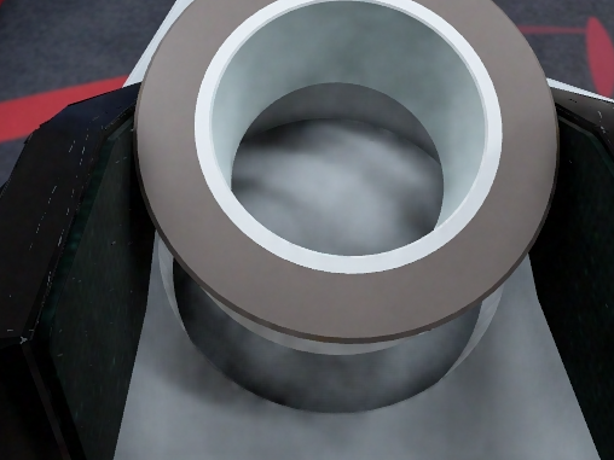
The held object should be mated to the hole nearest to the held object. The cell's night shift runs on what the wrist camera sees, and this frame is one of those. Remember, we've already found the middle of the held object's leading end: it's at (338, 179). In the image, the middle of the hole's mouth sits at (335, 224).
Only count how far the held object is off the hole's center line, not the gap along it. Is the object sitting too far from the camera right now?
Yes
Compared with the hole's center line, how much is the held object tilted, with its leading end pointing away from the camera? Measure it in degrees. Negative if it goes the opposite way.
7
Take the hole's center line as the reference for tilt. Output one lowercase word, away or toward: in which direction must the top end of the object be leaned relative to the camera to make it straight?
away
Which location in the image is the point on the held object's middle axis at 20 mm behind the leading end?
(347, 132)
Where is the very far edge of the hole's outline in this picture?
(357, 79)
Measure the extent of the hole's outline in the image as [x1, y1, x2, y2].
[158, 77, 507, 413]
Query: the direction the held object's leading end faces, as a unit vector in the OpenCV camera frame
[-0.05, 0.37, 0.93]
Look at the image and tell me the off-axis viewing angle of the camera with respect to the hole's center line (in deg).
20 degrees
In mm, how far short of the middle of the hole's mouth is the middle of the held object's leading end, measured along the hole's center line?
8.4 mm
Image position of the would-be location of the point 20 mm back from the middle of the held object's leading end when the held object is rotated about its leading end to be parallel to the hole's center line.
(347, 113)
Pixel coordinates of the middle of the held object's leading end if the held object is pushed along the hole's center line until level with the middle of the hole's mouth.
(335, 200)
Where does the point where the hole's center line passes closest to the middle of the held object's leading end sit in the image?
(338, 204)
